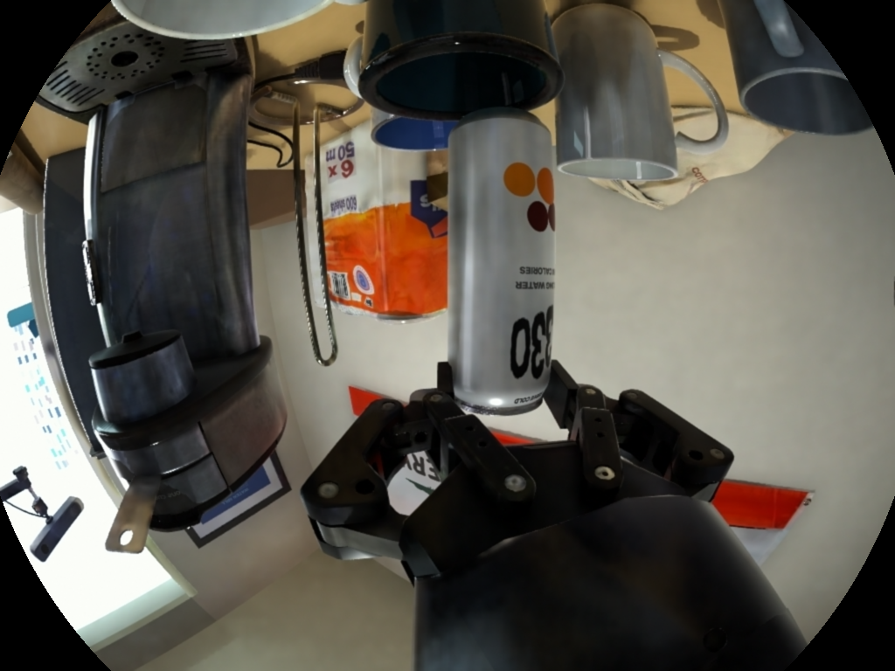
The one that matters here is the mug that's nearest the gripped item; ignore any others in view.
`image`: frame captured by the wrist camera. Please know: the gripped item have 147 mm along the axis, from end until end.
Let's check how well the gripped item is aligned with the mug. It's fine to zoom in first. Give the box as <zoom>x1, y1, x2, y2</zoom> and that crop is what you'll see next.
<zoom>250, 0, 800, 550</zoom>
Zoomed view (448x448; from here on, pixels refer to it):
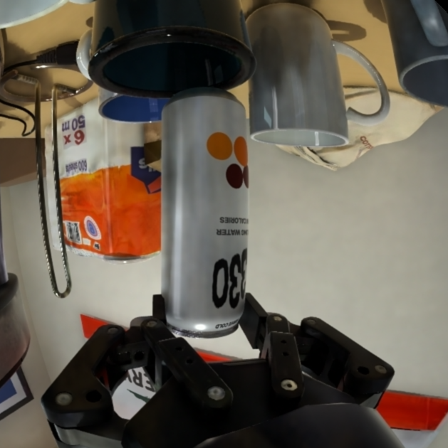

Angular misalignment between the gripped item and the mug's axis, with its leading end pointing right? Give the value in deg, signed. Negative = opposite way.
+1

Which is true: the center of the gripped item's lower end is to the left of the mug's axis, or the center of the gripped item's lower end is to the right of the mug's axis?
right

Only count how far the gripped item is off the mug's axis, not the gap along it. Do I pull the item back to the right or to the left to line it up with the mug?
left

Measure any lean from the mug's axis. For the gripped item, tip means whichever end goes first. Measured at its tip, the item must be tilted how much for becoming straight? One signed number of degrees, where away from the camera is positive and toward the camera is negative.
-9°

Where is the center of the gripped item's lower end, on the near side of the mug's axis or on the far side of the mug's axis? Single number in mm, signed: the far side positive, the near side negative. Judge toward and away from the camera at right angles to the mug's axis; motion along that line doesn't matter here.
+11.5

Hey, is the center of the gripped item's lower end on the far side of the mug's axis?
yes

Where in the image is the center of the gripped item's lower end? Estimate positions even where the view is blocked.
(203, 103)

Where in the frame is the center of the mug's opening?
(171, 74)

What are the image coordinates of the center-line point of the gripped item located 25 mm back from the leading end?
(205, 136)

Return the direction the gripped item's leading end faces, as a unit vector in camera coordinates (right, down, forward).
[-0.01, -0.99, -0.16]

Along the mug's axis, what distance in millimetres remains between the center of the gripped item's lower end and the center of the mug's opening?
17.7 mm

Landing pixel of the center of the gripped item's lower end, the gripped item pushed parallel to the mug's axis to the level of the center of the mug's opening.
(201, 79)

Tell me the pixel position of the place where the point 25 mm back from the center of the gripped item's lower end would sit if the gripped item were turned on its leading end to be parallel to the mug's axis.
(205, 138)

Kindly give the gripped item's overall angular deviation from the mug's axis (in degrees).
9
